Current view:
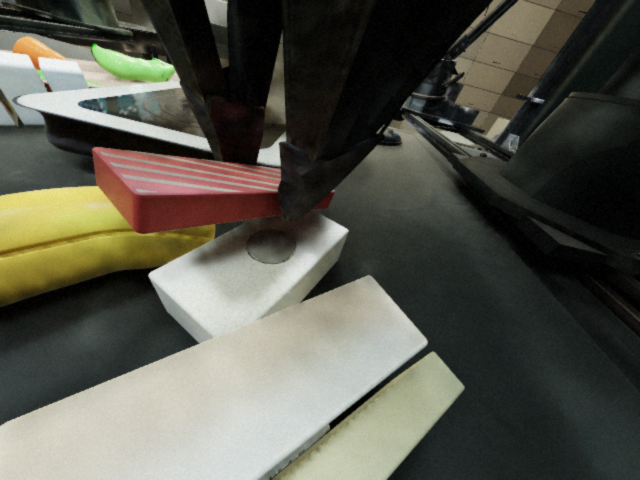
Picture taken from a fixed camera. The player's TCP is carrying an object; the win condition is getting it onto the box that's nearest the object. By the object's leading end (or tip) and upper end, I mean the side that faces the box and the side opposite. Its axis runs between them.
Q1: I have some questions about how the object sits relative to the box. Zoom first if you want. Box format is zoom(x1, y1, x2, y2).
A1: zoom(60, 90, 370, 400)
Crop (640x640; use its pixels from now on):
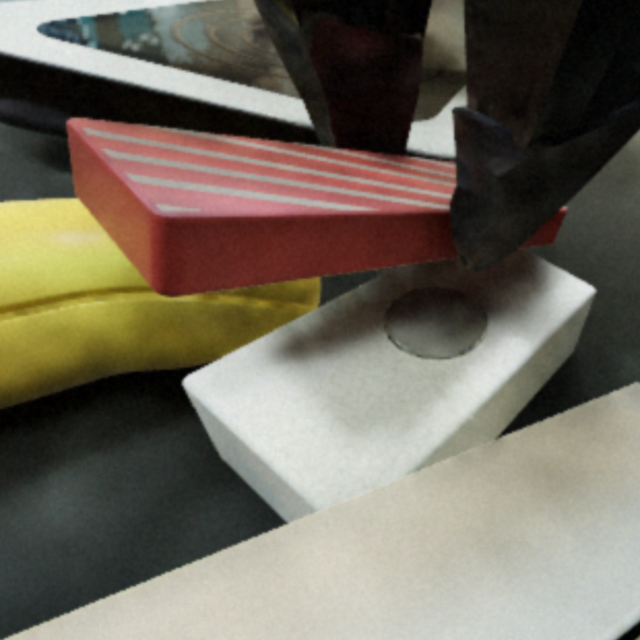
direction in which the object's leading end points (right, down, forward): [-0.36, 0.83, 0.44]

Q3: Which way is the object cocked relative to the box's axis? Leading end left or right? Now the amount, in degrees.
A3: 12 degrees left

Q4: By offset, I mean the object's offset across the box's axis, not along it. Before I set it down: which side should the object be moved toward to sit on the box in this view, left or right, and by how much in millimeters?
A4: Right, 8 millimeters

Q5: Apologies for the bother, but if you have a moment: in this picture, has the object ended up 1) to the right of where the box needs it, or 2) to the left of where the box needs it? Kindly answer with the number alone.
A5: 2

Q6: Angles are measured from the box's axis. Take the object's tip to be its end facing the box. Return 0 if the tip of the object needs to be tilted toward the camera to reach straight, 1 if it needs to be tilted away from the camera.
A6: 1
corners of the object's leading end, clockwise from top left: (70, 193), (481, 200), (555, 245), (159, 302)
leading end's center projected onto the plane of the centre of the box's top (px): (395, 282)

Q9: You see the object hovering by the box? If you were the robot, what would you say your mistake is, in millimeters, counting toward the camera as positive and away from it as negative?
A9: -10 mm
